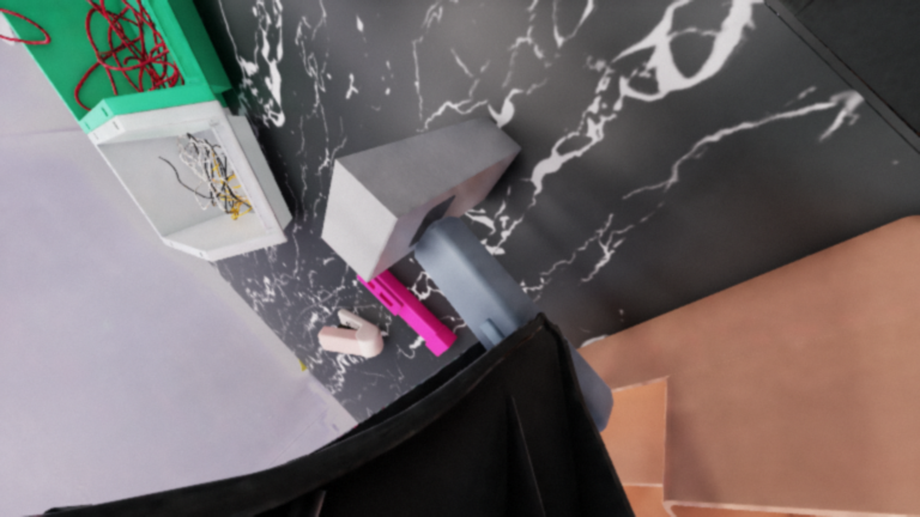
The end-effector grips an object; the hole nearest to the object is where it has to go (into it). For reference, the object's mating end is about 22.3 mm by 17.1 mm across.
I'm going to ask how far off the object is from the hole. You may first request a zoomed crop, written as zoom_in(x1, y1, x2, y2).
zoom_in(350, 140, 590, 380)
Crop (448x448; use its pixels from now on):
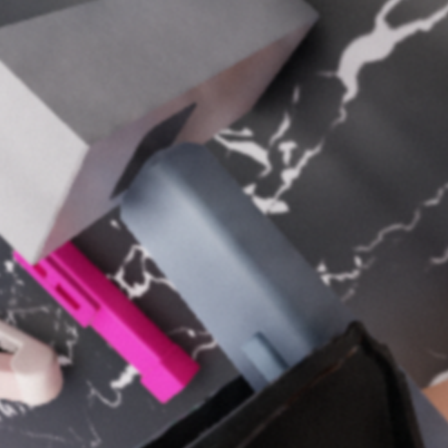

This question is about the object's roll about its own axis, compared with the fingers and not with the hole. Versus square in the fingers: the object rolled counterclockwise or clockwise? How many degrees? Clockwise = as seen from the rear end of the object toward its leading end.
clockwise, 2°

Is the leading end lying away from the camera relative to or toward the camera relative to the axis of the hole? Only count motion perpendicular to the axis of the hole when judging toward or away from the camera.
away

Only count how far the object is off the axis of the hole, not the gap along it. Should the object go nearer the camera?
Yes

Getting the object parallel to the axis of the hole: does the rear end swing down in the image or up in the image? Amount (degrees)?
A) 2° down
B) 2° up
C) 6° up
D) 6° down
C

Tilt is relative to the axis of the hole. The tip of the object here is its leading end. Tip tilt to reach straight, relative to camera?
7° toward the camera.

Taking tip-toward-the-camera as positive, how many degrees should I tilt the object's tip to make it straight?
7 degrees

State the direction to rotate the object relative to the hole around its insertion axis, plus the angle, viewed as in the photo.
counterclockwise, 4°

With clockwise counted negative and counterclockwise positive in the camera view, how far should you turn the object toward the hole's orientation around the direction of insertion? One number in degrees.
+4°

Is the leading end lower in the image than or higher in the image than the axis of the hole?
lower

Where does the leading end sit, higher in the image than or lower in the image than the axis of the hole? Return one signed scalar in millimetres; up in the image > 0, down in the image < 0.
-2.8

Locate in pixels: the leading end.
(154,171)

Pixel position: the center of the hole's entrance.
(152,152)

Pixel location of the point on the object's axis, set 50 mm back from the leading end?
(298,345)

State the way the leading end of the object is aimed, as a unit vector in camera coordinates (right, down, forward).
[-0.63, -0.75, 0.18]

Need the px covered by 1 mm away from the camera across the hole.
1.1

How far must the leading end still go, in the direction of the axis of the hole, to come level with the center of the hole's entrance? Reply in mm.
1.1 mm

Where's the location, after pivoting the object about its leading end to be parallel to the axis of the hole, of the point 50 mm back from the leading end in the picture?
(314,324)

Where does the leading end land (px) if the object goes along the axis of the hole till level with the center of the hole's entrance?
(150,168)

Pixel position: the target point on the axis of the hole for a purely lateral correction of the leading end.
(155,155)
